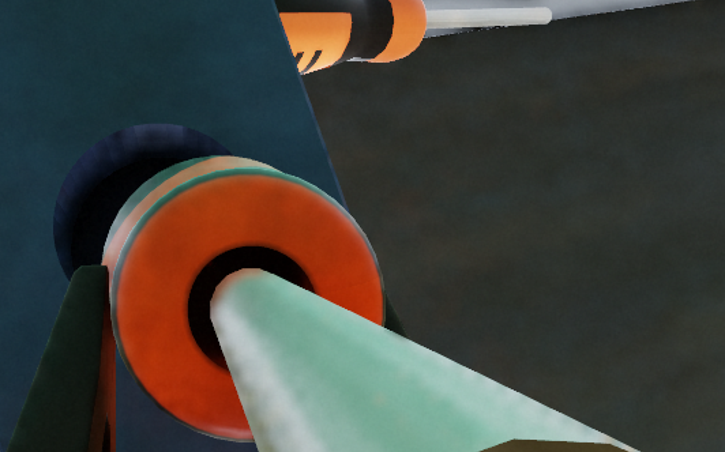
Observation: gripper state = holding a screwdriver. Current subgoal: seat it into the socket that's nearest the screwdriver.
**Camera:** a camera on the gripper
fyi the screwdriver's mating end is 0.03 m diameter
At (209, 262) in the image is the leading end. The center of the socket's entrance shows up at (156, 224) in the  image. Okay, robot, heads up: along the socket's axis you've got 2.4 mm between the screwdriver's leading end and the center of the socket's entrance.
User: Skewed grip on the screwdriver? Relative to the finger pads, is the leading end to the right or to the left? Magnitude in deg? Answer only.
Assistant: 0°

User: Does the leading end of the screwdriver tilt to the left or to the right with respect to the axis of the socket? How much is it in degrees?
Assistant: Left, 1°

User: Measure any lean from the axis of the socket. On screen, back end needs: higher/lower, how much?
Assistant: Higher, 9°

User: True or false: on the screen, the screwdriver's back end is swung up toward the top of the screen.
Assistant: False

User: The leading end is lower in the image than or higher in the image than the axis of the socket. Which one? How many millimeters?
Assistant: Lower, 7.1 mm

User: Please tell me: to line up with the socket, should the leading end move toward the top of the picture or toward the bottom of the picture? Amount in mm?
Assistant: Up, 7.1 mm
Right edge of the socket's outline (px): (261, 222)
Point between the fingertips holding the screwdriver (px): (221, 289)
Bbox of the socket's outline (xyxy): [53, 124, 260, 328]
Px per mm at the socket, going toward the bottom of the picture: 5.7
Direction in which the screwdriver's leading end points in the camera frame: [0.07, 0.03, 1.00]
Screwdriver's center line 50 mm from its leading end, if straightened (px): (208, 211)
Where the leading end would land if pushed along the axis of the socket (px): (209, 264)
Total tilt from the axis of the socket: 9°
